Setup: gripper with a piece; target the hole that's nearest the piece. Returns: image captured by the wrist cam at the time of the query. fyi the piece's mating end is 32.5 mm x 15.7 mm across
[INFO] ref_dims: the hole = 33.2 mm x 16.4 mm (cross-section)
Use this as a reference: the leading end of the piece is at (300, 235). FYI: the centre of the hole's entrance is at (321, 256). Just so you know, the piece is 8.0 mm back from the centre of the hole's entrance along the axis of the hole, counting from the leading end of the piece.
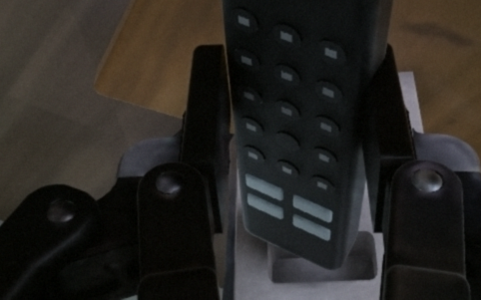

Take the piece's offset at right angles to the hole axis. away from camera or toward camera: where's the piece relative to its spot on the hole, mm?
away from camera, 3.6 mm

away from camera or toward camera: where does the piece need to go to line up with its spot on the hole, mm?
toward camera, 3.6 mm

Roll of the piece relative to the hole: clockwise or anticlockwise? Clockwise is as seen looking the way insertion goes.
clockwise

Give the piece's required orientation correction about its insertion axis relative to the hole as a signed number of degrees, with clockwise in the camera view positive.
-28.1°

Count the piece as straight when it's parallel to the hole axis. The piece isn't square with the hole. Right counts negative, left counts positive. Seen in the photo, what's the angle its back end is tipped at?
-3.8°

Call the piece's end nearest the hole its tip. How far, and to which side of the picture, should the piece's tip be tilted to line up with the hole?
3.8° to the right

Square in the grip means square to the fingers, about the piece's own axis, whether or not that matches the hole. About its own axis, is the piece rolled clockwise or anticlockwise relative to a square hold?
clockwise

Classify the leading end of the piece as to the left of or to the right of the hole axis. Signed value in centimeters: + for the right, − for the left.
-0.58

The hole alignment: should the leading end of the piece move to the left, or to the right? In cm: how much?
0.58 cm right

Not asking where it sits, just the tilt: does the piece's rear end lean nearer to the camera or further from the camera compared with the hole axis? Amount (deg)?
0.4° nearer

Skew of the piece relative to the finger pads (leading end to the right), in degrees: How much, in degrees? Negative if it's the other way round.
-0.6

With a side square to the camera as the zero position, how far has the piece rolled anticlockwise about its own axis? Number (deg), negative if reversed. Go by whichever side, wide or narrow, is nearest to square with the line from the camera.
-24.4

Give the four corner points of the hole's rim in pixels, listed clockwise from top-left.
(267, 235), (373, 230), (378, 279), (268, 283)

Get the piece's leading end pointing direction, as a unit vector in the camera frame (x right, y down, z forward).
[0.04, 0.62, 0.78]

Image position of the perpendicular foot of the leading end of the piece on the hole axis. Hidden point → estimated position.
(320, 244)

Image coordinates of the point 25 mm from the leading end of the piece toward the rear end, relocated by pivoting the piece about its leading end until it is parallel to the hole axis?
(295, 191)

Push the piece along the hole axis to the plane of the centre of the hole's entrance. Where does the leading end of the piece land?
(301, 247)
